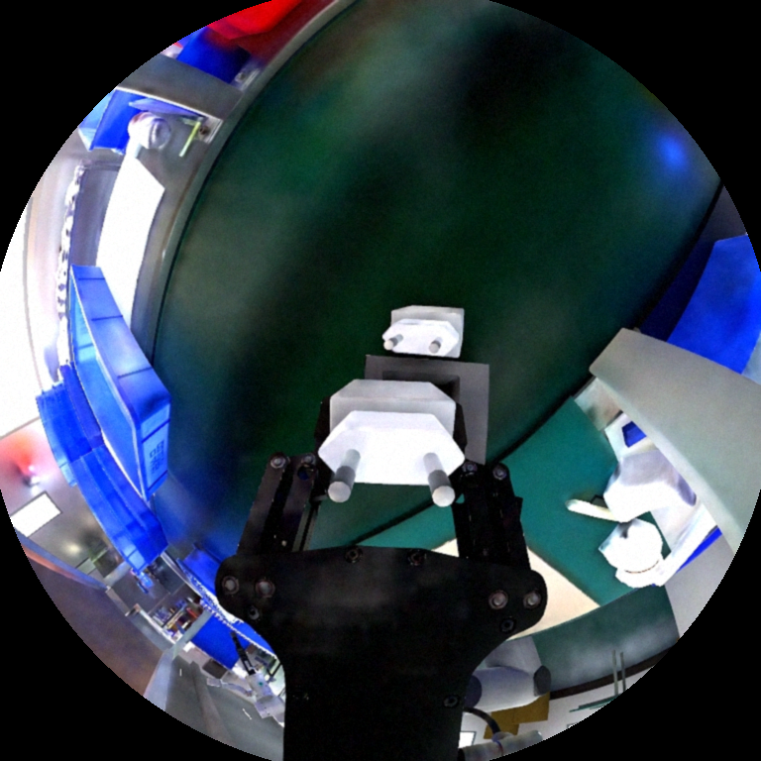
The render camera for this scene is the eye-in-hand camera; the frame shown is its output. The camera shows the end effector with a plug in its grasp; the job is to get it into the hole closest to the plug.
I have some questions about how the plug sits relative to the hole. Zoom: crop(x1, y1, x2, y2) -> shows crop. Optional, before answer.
crop(160, 220, 560, 620)
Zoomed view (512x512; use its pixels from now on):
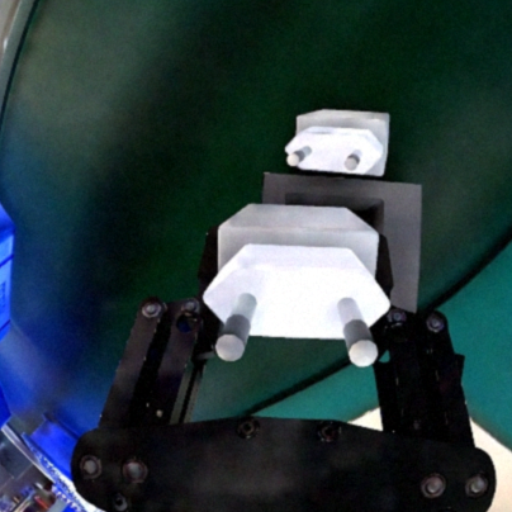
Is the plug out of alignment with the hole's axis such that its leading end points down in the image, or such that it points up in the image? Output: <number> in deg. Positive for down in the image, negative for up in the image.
-14
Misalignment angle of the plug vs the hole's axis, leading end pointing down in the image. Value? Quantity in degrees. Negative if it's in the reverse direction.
-14
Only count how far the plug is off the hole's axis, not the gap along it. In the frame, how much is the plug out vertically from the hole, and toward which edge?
3.7 mm, toward the bottom edge
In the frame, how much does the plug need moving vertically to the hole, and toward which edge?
3.7 mm, toward the top edge
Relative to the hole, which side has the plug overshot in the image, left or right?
Left
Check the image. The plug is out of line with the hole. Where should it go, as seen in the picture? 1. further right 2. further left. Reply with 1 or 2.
1
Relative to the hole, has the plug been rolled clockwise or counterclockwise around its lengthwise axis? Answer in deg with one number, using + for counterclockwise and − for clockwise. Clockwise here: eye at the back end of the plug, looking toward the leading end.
1
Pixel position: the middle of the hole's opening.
(333, 227)
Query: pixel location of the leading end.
(296, 236)
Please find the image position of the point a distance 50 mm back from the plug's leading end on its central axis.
(296, 277)
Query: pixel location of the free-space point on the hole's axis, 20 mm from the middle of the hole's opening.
(340, 222)
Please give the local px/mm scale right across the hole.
2.5
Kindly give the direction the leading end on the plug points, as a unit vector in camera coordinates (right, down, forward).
[0.04, -0.10, 0.99]
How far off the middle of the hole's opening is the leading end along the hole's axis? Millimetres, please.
Hard to tell from nearly end-on: about 0 to 12 mm. A look from the side would help.
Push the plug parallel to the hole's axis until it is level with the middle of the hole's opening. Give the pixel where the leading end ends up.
(296, 237)
